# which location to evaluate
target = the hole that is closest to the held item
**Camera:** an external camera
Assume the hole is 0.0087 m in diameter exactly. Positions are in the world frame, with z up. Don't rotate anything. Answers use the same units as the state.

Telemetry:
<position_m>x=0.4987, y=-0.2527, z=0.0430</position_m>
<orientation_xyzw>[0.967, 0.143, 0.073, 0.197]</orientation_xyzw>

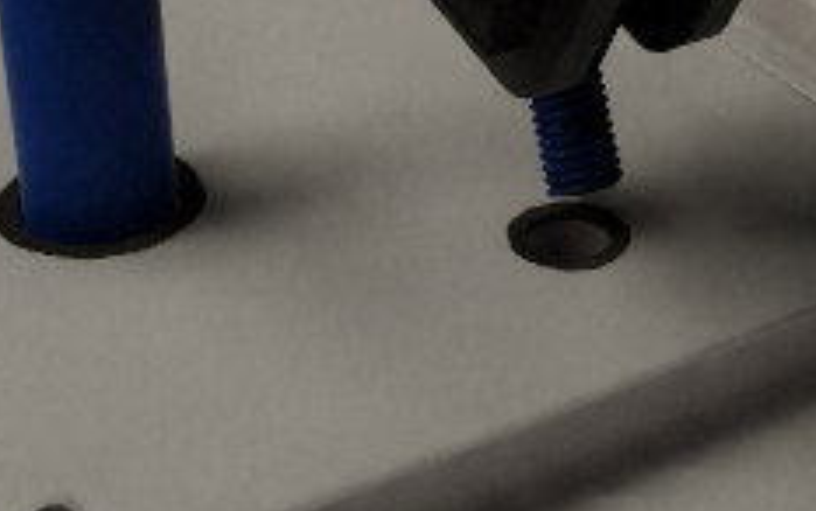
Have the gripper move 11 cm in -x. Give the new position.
x=0.3887, y=-0.2527, z=0.0430
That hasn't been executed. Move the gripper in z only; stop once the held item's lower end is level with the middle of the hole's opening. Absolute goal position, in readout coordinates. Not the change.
x=0.4987, y=-0.2527, z=0.0396
